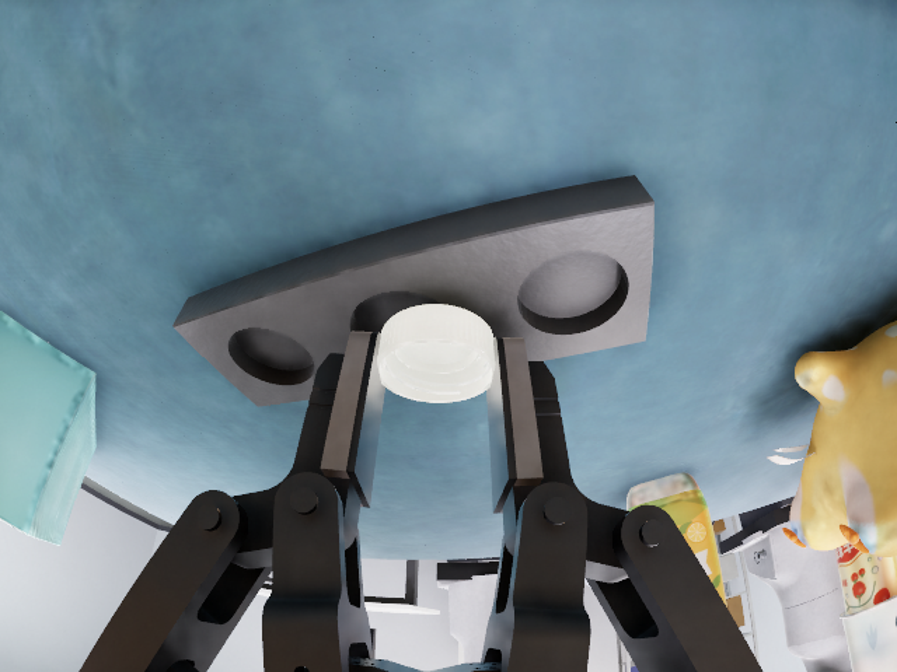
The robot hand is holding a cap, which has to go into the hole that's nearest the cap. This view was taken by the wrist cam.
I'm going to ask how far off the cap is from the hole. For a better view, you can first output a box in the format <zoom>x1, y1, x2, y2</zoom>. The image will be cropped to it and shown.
<zoom>270, 140, 600, 470</zoom>
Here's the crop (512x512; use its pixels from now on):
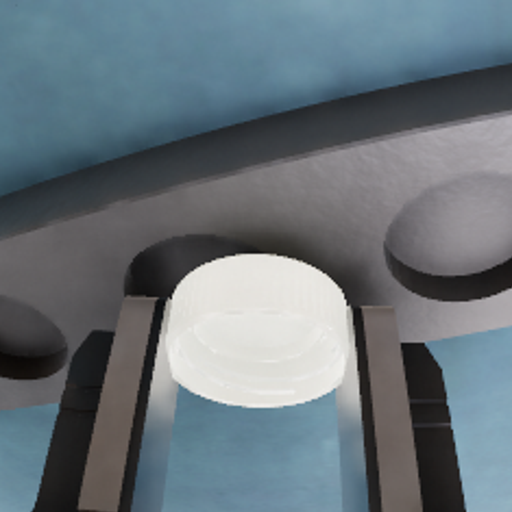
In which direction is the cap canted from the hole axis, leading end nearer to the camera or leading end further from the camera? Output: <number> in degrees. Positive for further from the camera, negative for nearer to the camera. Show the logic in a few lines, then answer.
Leading end at (259, 308)
10 mm back along its center line: (257, 359)
If it were straight, that would be at (257, 356)
The difference has a component of 2.9 px further from the camera
At about 3.75 px/mm, that's 2.9 / 3.75 = 0.8 mm
Its rear end leans asin(0.8 / 10) = 5° that way, so its leading end points nearer to the camera
=> -5
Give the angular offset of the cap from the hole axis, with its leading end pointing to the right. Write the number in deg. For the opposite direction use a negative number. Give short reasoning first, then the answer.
Leading end at (259, 308)
10 mm back along its center line: (257, 359)
If it were straight, that would be at (257, 356)
The difference has a component of 0.1 px to the left
At about 6.39 px/mm, that's 0.1 / 6.39 = 0.0 mm
Its rear end leans asin(0.0 / 10) = 0° that way
=> 0
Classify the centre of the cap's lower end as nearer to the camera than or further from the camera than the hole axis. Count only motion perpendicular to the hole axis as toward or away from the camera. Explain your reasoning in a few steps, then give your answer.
Leading end at (259, 308), hole at (206, 296)
Gap along the axis ≈ 6.4 mm
Pushed straight in, it lands at (260, 280)
Its miss has a component of 19.7 px nearer to the camera
Scale that way ≈ 3.82 px/mm
Offset = 19.7 / 3.82 = 5.2 mm
=> nearer
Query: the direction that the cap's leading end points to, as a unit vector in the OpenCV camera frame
[0.02, -0.80, 0.60]
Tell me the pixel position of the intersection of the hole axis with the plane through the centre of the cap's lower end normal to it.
(203, 323)
